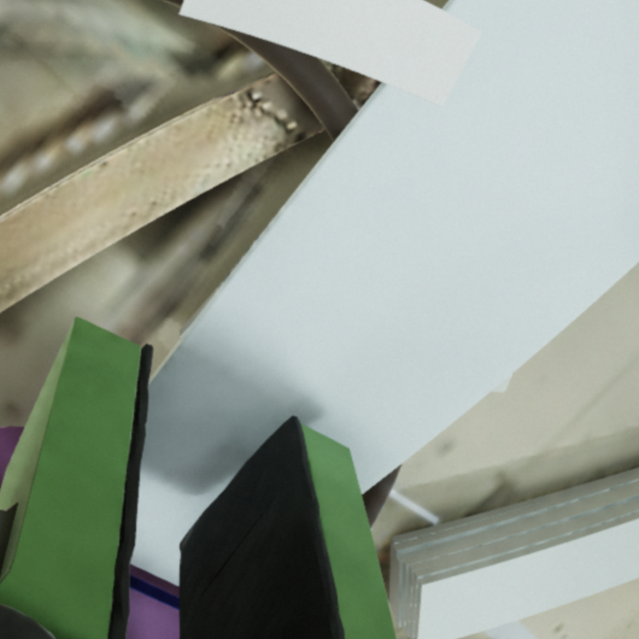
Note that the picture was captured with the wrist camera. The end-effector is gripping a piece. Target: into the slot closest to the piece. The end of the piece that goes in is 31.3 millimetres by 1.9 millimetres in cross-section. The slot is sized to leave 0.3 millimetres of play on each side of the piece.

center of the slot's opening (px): (120, 576)
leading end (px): (133, 562)
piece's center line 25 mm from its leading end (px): (222, 474)
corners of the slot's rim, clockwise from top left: (33, 528), (196, 606), (198, 618), (32, 540)
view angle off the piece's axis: 41 degrees
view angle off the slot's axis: 56 degrees
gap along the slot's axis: 0.22 cm
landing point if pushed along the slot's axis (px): (124, 570)
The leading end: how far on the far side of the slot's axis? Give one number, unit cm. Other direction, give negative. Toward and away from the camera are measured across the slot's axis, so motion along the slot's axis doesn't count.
0.21
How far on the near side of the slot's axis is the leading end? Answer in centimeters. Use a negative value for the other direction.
-0.21
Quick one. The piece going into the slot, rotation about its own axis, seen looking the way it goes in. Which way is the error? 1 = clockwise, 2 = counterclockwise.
1
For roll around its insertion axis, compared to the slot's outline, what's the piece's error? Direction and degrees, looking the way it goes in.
Clockwise 7°
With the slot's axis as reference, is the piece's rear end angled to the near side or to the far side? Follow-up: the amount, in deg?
17 degrees to the near side
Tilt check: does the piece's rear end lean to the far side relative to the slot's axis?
no
